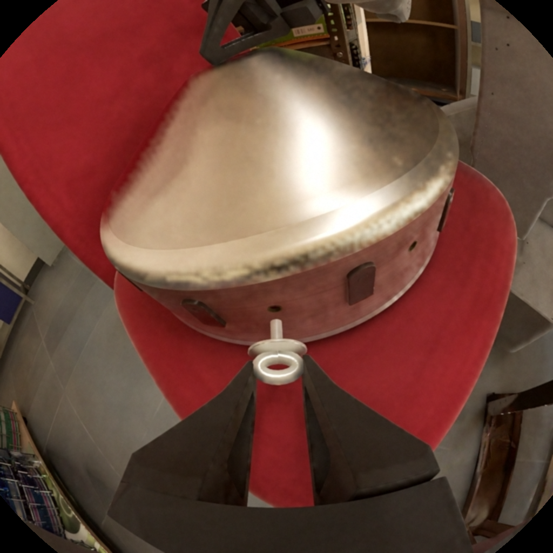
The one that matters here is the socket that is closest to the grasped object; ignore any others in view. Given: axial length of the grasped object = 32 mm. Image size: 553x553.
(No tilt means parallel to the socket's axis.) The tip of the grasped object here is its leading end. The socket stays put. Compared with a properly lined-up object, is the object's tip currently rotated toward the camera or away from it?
The tip is rotated 6° away from the camera.
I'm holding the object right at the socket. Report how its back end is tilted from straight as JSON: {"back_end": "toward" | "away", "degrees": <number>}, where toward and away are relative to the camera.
{"back_end": "toward", "degrees": 6}
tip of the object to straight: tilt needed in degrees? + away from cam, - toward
-6°
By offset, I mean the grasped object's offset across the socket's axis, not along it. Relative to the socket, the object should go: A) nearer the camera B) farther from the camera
B
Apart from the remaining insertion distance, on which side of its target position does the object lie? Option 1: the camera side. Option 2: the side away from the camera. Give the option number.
1
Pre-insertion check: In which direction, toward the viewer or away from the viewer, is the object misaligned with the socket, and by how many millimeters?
Toward the viewer, 2.9 mm
